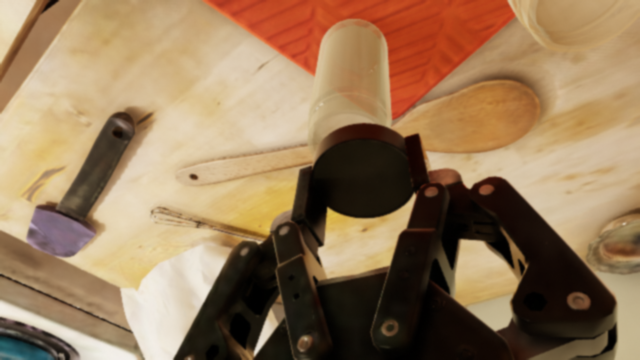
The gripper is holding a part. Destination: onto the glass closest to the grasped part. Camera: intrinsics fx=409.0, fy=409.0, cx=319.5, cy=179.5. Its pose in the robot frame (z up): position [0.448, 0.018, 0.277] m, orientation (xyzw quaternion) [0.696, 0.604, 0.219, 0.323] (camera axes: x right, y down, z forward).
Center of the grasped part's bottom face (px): (363,165)
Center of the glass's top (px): (348,143)
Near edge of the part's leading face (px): (366,122)
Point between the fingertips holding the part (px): (363,162)
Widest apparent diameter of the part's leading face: 103 px
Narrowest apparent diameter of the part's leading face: 79 px
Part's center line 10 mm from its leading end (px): (363,179)
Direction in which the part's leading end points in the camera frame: [0.09, -0.66, 0.75]
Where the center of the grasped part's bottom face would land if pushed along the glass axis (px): (364,138)

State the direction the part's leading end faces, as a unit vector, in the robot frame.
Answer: [0.08, -0.01, -1.00]

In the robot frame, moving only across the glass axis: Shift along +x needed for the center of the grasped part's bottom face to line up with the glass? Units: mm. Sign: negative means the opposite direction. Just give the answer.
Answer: +3

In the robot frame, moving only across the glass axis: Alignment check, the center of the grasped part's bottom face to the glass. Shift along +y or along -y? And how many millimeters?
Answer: 9 mm -y

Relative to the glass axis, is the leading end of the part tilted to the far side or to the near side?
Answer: Far side

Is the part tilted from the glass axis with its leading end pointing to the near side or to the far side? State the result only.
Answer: Far side

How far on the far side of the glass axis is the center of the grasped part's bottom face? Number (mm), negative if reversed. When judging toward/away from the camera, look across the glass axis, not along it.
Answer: -4

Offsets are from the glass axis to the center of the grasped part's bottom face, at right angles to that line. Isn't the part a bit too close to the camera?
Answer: Yes

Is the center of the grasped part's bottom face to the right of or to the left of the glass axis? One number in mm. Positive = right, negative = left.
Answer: +8

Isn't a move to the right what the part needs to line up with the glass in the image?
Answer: No

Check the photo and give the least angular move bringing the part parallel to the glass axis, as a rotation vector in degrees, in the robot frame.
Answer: [0, 4, 0]

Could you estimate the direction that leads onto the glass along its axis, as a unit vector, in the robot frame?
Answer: [0.00, 0.00, -1.00]
